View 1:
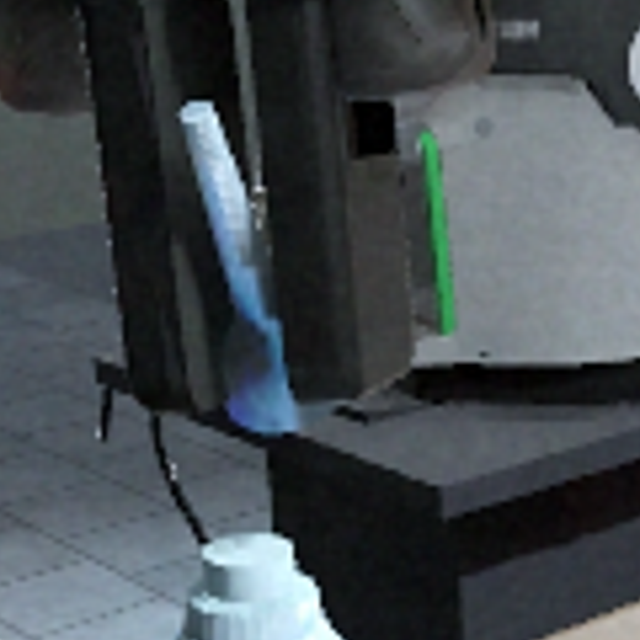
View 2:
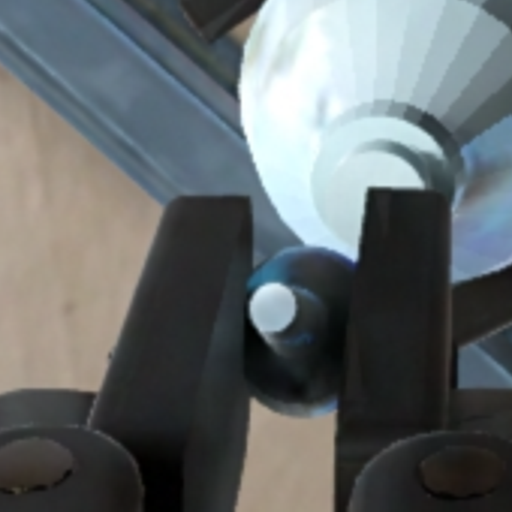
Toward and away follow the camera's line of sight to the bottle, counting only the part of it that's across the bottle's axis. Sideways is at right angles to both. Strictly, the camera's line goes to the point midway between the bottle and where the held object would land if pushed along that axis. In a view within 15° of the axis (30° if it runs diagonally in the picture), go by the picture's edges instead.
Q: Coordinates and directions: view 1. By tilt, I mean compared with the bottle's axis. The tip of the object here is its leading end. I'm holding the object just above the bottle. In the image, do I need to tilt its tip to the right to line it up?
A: No
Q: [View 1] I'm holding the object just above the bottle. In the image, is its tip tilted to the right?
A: Yes
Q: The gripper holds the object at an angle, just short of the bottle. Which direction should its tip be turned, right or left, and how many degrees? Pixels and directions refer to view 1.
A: Left, 11 degrees
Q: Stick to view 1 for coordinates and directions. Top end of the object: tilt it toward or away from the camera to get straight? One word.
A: away
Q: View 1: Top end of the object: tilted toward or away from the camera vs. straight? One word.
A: toward
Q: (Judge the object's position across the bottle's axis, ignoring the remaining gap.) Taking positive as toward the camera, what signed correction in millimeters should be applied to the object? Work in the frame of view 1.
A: +4 mm
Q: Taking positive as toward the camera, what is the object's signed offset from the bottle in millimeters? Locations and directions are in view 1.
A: -4 mm
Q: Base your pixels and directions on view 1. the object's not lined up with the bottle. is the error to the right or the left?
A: to the right
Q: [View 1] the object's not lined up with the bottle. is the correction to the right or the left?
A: to the left
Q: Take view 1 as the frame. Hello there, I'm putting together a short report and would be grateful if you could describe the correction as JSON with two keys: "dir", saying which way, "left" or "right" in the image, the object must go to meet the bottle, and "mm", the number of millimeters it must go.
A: {"dir": "left", "mm": 5}
